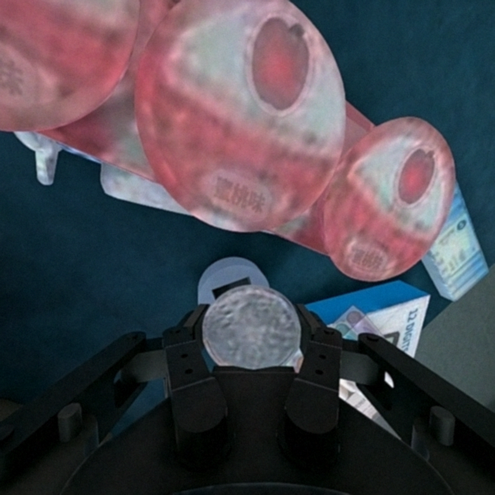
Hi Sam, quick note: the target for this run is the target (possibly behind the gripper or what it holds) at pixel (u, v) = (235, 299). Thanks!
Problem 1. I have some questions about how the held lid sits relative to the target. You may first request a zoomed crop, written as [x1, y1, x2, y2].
[160, 240, 310, 390]
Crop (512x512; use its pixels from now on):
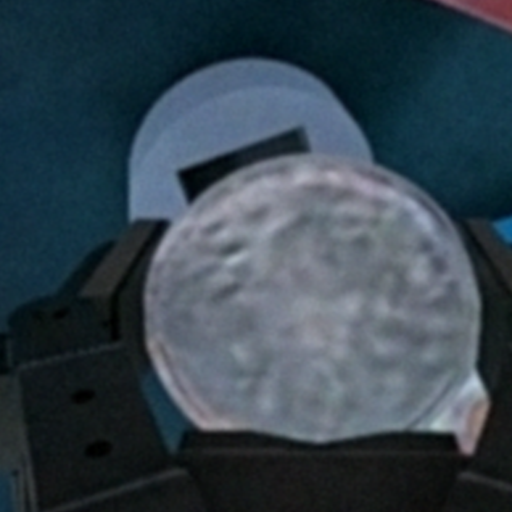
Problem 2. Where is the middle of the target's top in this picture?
(258, 202)
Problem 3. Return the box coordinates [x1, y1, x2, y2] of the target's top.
[129, 88, 374, 306]
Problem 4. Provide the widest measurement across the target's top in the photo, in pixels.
252
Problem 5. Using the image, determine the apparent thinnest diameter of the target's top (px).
212
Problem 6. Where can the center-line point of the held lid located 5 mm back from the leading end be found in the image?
(311, 321)
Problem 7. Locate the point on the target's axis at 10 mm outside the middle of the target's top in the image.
(266, 226)
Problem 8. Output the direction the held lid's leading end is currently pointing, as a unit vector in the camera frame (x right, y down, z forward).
[0.00, -0.21, 0.98]
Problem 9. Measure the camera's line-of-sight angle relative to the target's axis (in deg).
34
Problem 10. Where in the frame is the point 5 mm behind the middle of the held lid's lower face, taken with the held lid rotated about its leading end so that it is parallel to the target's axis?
(318, 323)
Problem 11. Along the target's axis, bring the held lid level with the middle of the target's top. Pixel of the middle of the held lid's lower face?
(269, 198)
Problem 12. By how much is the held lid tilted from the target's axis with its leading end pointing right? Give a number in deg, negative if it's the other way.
12
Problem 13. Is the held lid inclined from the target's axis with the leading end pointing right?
Yes
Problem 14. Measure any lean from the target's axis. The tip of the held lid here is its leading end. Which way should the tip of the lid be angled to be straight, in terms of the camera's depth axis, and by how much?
Toward the camera, 10°
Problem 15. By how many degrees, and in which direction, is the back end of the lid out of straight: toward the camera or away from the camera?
10°, toward the camera
